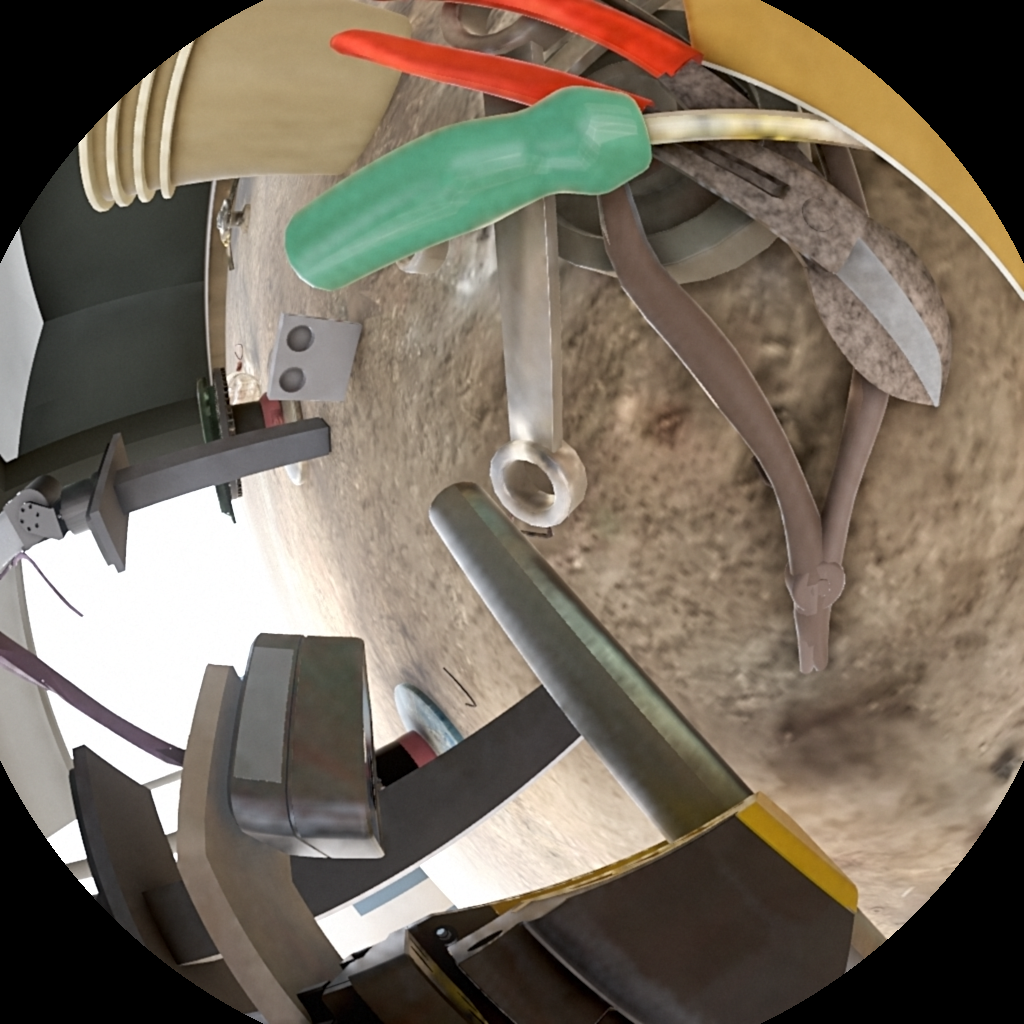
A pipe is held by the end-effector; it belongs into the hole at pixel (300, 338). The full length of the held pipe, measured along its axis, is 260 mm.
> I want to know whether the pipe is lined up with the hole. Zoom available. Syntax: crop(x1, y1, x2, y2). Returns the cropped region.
crop(140, 280, 670, 810)
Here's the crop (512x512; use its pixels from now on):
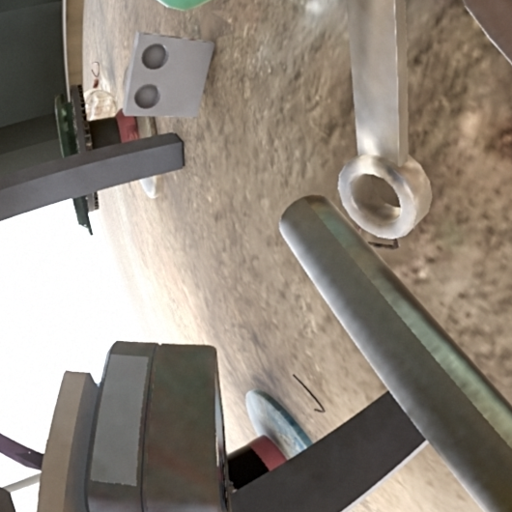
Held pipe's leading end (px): (306, 217)
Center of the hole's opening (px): (155, 56)
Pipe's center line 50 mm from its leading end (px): (366, 295)
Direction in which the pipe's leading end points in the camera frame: [-0.52, -0.57, 0.64]

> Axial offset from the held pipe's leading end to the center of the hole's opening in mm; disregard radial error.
Unclear at this size: probably 250 to 290 mm. A closer look would settle it.
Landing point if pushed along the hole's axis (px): (151, 72)
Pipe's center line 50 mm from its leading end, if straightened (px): (385, 288)

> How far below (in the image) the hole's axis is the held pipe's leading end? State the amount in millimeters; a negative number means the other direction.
14.5

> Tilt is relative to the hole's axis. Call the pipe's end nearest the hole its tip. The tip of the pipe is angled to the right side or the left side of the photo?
It is angled to the right side.
